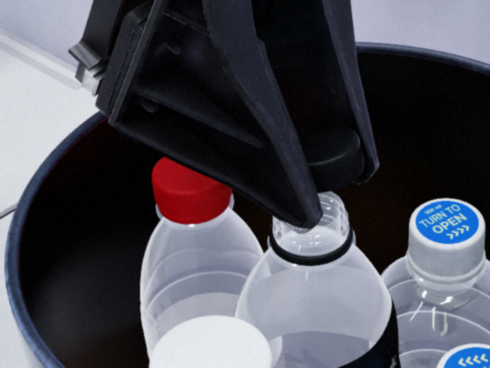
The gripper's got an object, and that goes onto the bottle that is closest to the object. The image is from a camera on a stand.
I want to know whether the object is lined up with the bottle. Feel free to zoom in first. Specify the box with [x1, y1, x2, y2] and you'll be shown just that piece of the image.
[250, 100, 430, 280]
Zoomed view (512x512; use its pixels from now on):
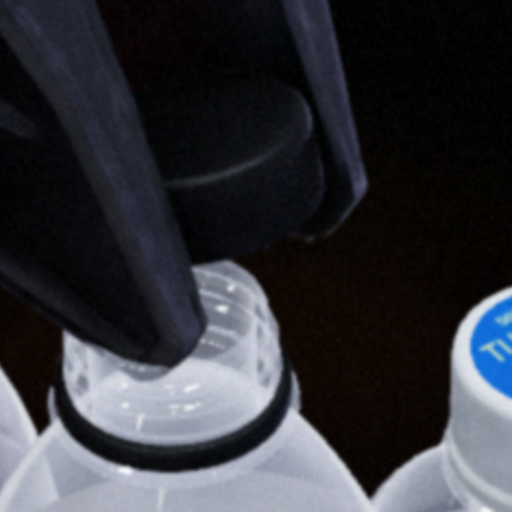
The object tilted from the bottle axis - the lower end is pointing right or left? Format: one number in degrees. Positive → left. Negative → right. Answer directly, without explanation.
-8
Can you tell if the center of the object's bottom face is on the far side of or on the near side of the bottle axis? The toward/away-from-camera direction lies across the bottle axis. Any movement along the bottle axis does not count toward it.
Far side
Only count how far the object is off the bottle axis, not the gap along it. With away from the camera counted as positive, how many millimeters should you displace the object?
-10 mm
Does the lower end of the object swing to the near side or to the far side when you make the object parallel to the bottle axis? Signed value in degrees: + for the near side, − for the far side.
-8
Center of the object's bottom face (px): (206, 203)
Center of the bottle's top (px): (169, 308)
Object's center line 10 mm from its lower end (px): (192, 135)
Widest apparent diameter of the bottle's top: 194 px
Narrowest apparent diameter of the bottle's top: 124 px
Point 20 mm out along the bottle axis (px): (163, 182)
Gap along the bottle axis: 9 mm
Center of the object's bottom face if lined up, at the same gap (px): (167, 254)
